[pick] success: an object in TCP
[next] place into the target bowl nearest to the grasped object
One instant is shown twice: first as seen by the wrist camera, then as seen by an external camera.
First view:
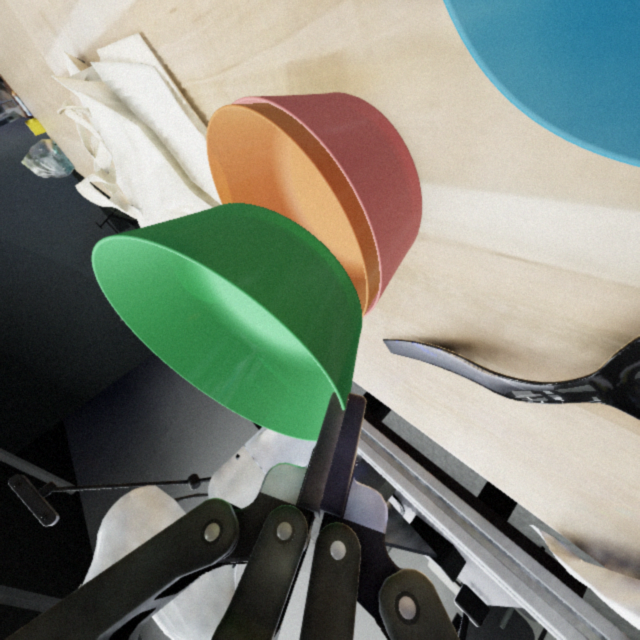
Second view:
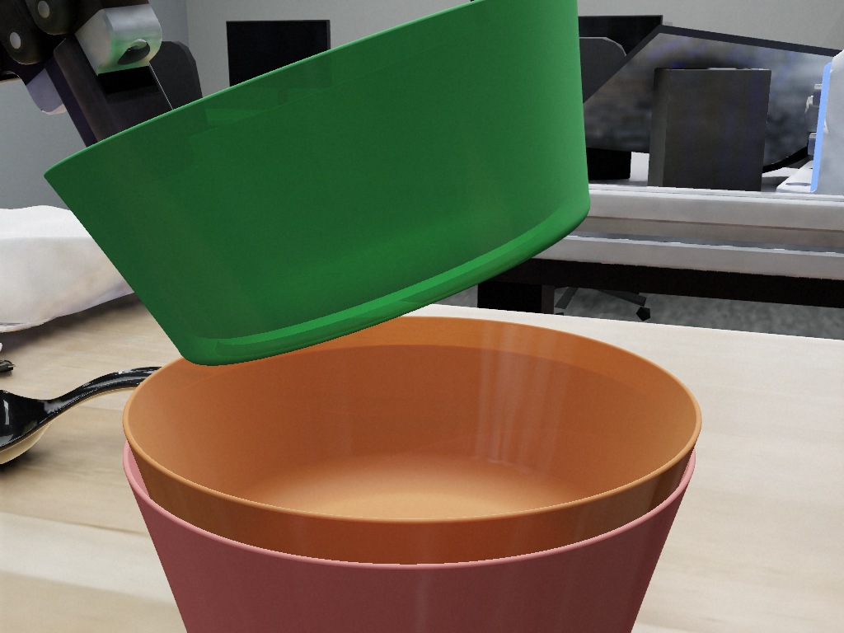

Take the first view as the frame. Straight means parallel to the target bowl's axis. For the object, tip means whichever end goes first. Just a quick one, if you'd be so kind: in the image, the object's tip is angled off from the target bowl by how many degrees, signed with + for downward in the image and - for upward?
-8.8°
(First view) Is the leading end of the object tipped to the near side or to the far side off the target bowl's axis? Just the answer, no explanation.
far side
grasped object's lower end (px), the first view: (276, 292)
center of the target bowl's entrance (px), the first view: (281, 238)
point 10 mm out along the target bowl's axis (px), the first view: (266, 248)
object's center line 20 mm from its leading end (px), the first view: (254, 318)
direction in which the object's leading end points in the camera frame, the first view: [0.45, -0.68, 0.58]
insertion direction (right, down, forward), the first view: [0.71, -0.61, 0.35]
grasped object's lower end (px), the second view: (387, 282)
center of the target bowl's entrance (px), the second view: (412, 394)
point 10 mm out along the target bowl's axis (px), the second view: (412, 350)
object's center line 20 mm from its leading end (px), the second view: (357, 199)
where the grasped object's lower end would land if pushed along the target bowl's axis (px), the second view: (388, 365)
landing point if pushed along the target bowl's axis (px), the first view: (304, 270)
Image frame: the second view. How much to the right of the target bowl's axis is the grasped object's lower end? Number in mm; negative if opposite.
-5.5
